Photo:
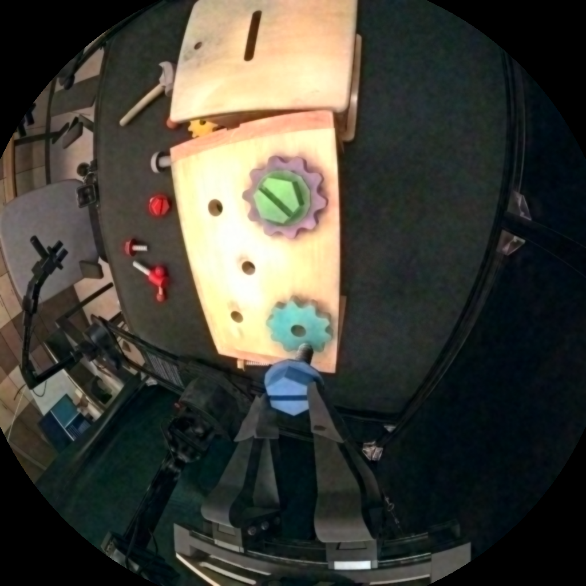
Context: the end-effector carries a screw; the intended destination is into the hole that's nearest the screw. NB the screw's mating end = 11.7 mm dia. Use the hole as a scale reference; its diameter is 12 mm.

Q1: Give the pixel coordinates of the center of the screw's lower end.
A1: [305, 349]

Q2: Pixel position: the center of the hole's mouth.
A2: [298, 331]

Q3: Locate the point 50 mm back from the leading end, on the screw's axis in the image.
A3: [291, 388]

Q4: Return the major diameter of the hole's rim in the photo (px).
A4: 15 px

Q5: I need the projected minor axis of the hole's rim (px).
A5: 12 px

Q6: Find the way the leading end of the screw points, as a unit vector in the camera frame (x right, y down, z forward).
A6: [0.21, -0.22, 0.95]

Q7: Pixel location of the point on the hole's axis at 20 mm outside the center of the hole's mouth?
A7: [291, 348]

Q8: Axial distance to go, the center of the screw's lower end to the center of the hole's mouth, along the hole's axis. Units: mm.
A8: 9.1 mm

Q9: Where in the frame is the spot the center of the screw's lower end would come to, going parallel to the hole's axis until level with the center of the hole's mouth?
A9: [308, 341]

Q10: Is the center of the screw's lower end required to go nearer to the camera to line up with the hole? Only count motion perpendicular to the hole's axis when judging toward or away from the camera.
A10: yes

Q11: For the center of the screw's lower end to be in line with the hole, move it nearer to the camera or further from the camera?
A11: nearer

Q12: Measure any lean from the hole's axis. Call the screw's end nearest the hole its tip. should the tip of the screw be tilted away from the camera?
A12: no

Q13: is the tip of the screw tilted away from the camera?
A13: yes

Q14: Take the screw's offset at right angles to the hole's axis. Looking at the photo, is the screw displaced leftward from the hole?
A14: No

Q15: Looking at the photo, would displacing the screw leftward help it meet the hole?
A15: Yes
